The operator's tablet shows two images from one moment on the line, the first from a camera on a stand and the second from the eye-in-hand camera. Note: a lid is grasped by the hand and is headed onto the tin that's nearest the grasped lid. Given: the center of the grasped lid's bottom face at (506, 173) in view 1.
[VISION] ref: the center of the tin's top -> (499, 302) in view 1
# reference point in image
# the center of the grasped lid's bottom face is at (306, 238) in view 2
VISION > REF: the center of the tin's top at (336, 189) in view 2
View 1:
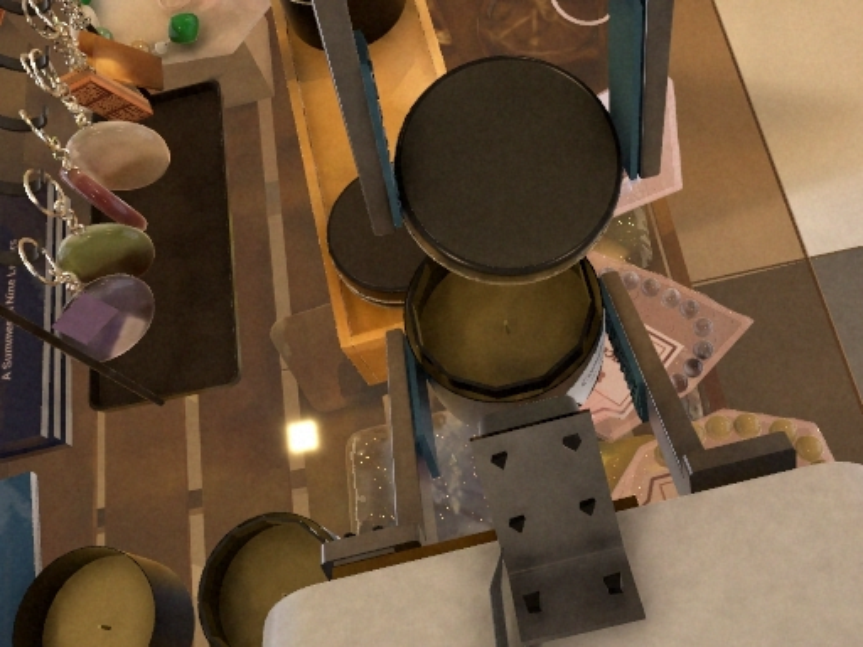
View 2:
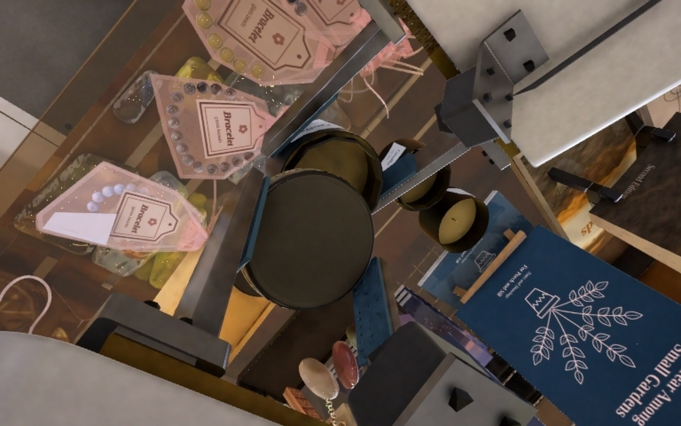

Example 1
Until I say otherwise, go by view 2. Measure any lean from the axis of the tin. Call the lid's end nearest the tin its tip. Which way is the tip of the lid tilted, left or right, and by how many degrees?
Left, 6 degrees

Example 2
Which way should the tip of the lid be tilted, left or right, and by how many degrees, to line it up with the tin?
Right, 6 degrees

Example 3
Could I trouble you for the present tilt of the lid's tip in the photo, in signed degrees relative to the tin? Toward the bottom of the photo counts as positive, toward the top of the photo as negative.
+16°

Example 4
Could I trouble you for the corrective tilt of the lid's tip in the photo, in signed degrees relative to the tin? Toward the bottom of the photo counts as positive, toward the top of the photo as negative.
-16°

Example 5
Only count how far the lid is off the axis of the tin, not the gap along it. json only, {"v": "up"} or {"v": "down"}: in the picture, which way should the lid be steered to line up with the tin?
{"v": "up"}

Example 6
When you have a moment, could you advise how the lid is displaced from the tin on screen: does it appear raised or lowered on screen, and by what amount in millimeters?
Lowered, 11.6 mm

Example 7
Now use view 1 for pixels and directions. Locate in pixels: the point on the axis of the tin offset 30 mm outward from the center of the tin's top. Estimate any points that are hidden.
(487, 259)

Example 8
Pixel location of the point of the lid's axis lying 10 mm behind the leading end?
(508, 162)

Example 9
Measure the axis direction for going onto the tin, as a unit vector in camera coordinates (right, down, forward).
[0.18, 0.38, 0.91]

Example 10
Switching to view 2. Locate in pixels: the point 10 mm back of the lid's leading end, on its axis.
(314, 241)

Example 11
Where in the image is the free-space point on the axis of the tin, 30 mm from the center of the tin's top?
(356, 209)

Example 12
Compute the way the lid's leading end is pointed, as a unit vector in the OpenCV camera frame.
[-0.43, -0.09, 0.90]

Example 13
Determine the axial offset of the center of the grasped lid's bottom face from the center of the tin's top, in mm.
30.0

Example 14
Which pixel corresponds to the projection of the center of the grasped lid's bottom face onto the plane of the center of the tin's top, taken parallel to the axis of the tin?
(292, 214)

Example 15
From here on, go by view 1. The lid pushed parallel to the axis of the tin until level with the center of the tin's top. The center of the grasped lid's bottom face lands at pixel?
(515, 222)

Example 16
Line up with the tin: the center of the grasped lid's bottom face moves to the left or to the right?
Left

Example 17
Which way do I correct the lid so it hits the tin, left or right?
left
